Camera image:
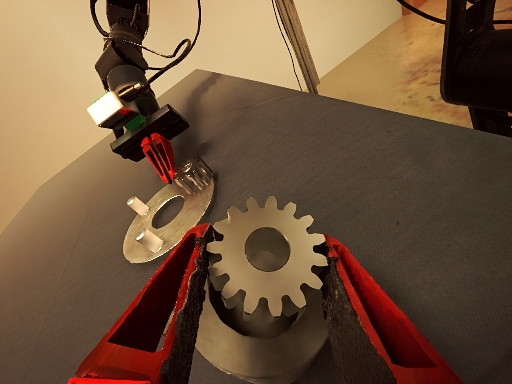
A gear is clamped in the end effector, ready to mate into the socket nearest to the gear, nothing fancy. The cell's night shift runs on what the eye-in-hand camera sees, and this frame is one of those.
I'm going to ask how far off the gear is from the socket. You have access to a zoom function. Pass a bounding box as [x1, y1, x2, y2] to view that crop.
[160, 154, 390, 384]
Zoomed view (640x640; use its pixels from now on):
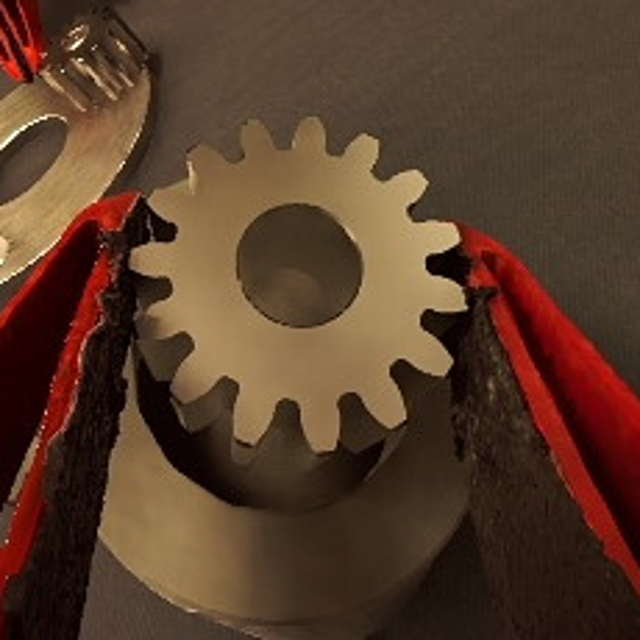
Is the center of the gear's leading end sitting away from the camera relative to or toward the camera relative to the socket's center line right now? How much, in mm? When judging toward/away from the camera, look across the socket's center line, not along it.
away, 0.7 mm
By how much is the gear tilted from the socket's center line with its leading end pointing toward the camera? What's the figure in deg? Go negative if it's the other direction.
-6.4
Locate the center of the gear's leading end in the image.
(284, 316)
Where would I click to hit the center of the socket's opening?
(276, 347)
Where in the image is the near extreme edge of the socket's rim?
(227, 503)
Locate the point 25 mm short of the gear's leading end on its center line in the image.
(299, 263)
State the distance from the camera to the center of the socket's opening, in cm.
11.9 cm
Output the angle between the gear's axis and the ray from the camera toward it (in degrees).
15.3 degrees
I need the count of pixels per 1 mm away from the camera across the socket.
5.9
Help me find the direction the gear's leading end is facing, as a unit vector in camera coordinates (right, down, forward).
[-0.05, 0.53, 0.84]
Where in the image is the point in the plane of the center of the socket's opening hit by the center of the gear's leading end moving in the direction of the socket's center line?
(276, 342)
